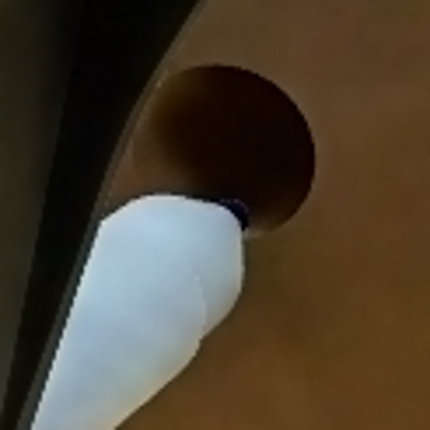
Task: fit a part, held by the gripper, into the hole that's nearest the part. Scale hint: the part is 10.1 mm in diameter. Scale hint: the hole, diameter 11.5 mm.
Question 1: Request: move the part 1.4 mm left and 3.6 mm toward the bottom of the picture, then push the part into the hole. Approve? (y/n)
No. That move goes the wrong way. Tilt the part's back end 3.6 deg toward the bottom of the picture, pivoting on its leading end. Shift the part 1.4 mm left and 3.6 mm toward the top of the picture. Then slide it straight in.
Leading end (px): (233, 214)
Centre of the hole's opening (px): (221, 153)
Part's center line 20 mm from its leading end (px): (129, 296)
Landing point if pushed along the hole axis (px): (237, 211)
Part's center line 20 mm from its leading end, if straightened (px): (121, 314)
